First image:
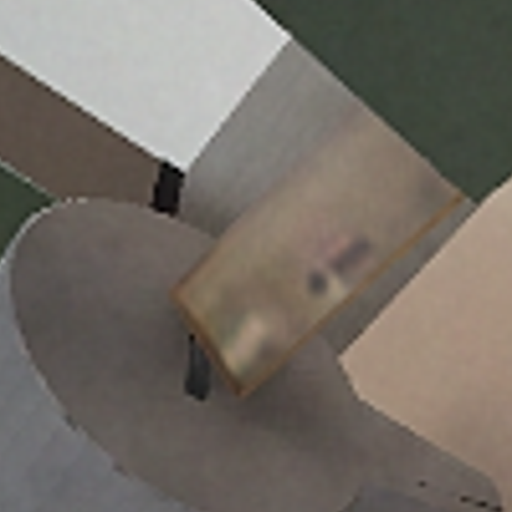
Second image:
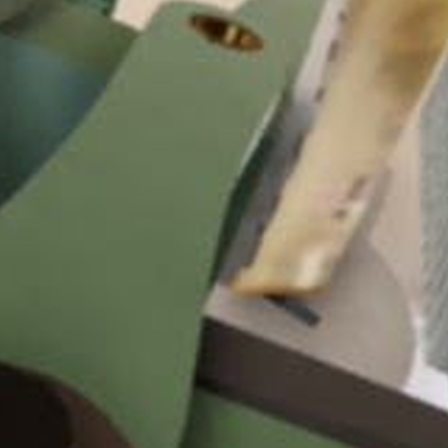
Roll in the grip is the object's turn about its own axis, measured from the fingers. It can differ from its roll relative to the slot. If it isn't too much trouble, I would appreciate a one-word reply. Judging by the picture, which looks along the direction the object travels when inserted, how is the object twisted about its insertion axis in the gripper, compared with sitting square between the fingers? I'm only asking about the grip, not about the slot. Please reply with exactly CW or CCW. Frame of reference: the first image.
CCW

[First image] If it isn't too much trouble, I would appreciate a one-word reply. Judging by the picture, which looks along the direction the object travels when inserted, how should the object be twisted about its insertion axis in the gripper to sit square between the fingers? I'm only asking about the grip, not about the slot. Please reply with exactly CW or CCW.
CW

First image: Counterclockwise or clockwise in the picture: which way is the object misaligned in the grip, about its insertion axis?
counterclockwise

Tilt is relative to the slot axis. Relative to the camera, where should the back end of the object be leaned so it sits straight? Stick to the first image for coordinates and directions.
Toward the camera

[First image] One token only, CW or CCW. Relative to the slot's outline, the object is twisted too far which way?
CCW

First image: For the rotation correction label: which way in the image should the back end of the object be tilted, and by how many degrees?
Left, 5°
